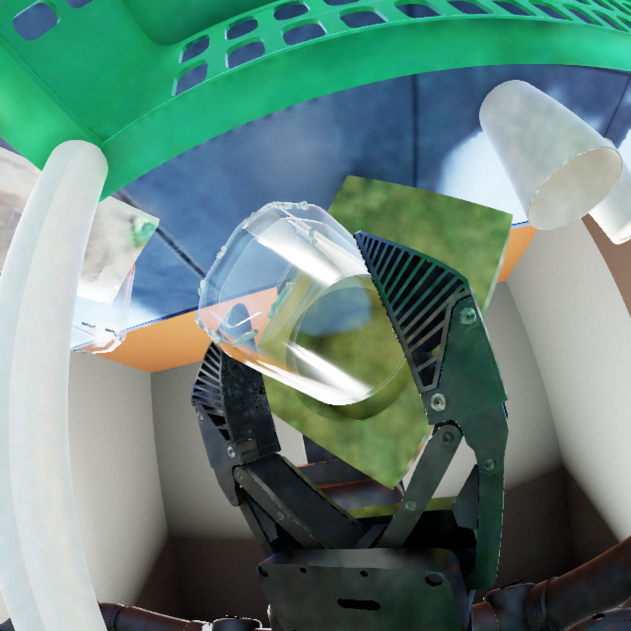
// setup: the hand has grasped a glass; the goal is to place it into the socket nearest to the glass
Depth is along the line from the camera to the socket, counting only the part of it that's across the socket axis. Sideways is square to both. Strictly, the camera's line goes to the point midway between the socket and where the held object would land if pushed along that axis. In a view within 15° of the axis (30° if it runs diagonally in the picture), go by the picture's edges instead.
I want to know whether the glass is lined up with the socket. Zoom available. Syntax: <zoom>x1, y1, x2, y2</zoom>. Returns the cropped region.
<zoom>190, 170, 530, 510</zoom>
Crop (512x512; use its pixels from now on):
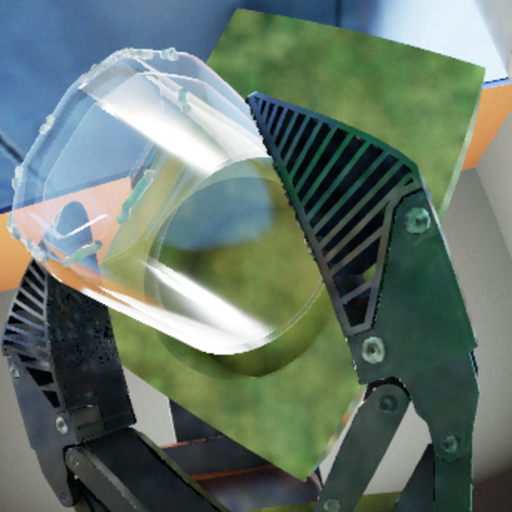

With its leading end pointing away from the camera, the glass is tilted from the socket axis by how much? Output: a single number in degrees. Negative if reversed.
-15
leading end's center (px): (236, 246)
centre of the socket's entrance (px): (234, 275)
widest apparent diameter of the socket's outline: 206 px
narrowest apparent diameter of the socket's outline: 190 px
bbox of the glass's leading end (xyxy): [153, 151, 338, 354]
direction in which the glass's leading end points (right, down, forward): [0.60, 0.40, 0.69]
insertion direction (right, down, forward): [0.43, 0.28, 0.86]
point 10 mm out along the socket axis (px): (224, 270)
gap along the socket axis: 12.2 mm
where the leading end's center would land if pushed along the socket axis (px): (247, 254)
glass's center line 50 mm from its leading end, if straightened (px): (168, 199)
